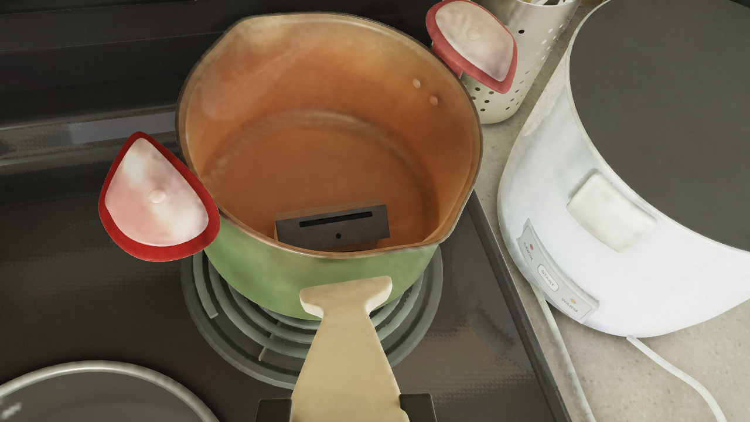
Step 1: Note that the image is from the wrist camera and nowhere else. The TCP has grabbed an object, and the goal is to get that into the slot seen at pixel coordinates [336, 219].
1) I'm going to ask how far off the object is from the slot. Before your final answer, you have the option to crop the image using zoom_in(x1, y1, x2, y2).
zoom_in(220, 112, 530, 422)
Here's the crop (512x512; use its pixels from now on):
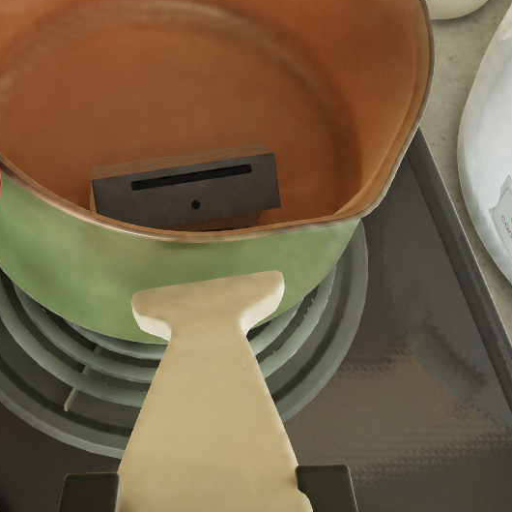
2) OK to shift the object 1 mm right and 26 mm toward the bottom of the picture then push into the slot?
No. That move goes the wrong way. Tilt the object's rear end 6° right and 9° toward the bottom of the picture, pivoting on its leading end. Shift the object 1 mm right and 26 mm toward the top of the picture. Then push it straight in.
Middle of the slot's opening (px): [191, 177]
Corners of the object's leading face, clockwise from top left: [147, 288], [268, 270], [269, 276], [148, 294]
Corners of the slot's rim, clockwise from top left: [130, 181], [251, 163], [252, 172], [131, 191]
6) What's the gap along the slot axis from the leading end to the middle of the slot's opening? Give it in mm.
Can't tell exactly from nearly end-on: roughly 53 to 102 mm. A look from the side would settle it.
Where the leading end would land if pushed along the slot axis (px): [189, 233]
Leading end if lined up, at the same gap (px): [212, 215]
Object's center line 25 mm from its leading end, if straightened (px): [216, 300]
